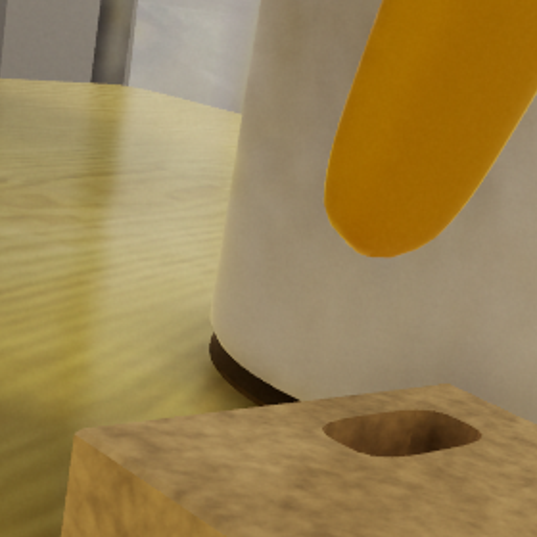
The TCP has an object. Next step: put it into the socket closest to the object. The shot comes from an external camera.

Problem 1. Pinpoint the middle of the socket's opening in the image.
(405, 431)

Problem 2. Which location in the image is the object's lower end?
(369, 247)

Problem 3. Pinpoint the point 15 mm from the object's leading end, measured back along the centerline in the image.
(431, 118)

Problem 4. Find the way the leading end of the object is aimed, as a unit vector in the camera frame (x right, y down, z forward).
[-0.45, 0.78, 0.43]

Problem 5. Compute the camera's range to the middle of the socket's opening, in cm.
13.4 cm

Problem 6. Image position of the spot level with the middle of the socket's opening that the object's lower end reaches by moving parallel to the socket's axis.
(328, 449)

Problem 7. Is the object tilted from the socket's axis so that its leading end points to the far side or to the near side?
Far side

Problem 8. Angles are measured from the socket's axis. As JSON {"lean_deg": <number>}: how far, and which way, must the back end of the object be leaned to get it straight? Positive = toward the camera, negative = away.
{"lean_deg": -11}

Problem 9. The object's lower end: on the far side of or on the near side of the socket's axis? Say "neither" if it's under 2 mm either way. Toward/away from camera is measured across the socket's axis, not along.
Near side

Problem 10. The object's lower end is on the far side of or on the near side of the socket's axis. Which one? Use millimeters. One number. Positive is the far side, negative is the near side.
-11.3
